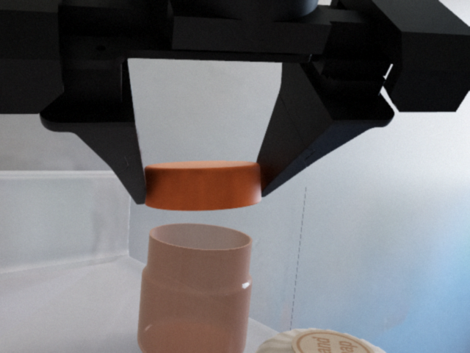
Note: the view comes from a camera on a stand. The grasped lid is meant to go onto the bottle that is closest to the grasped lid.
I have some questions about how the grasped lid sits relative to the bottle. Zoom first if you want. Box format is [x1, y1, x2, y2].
[130, 120, 300, 290]
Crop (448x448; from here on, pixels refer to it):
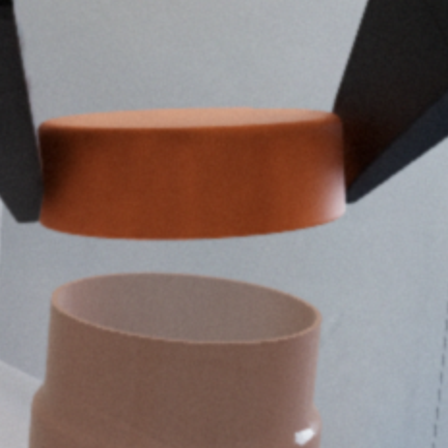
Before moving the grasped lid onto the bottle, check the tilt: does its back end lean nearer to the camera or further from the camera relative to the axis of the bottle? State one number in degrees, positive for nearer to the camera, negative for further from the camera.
-1
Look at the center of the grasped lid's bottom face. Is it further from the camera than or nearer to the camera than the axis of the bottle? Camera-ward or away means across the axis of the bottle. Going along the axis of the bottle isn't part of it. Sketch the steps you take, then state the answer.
Bottom at (193, 214), bottle at (187, 304)
Gap along the axis ≈ 15.1 mm
Pushed straight on, it lands at (186, 294)
Its miss has a component of 9.8 px further from the camera
Scale that way ≈ 1.34 px/mm
Offset = 9.8 / 1.34 = 7.3 mm
Answer: Further
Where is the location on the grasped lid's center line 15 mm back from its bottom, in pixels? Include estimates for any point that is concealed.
(191, 132)
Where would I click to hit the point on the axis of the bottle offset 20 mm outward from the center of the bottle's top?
(197, 194)
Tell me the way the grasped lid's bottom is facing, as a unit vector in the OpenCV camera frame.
[0.02, 1.00, 0.09]
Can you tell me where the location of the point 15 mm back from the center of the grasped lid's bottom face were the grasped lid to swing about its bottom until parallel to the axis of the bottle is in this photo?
(200, 133)
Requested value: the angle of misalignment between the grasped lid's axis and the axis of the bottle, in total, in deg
7°
